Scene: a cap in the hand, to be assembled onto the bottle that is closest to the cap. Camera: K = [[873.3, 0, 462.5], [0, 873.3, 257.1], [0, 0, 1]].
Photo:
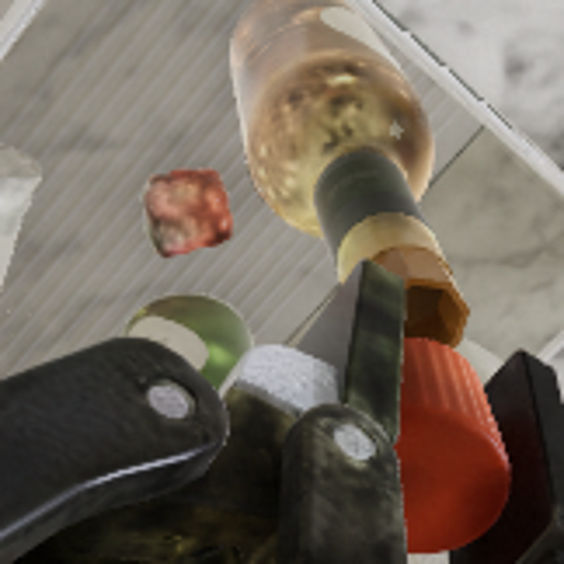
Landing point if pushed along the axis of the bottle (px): [378, 317]
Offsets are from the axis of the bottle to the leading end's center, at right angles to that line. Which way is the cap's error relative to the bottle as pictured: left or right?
Left
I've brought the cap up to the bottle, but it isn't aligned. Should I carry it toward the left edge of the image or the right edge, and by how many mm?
The right edge, 6.2 mm
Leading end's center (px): [409, 404]
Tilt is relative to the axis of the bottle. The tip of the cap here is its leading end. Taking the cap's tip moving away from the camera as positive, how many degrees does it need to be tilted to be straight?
-6°
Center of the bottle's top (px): [418, 323]
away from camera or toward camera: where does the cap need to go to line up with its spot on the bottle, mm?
away from camera, 4.2 mm
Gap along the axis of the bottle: 24.9 mm
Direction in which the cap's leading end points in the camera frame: [-0.12, -0.42, 0.90]
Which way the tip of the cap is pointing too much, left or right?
It points too much to the right.
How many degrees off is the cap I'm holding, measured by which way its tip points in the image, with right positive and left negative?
7°
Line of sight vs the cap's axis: 35°
